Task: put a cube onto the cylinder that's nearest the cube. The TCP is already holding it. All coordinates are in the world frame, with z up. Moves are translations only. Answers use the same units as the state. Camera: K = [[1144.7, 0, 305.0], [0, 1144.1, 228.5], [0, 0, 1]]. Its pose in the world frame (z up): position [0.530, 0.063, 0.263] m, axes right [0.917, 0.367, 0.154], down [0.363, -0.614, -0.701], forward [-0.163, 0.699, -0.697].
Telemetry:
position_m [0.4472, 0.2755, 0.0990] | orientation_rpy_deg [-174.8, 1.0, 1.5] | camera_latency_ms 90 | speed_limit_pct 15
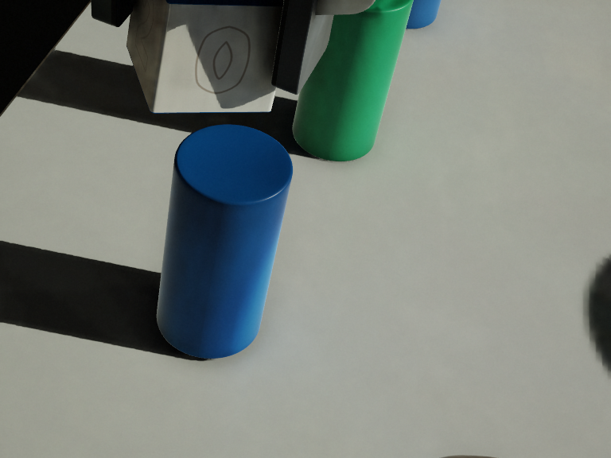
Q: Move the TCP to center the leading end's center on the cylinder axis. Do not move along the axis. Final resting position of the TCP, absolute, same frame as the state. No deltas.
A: [0.4622, 0.2684, 0.0990]
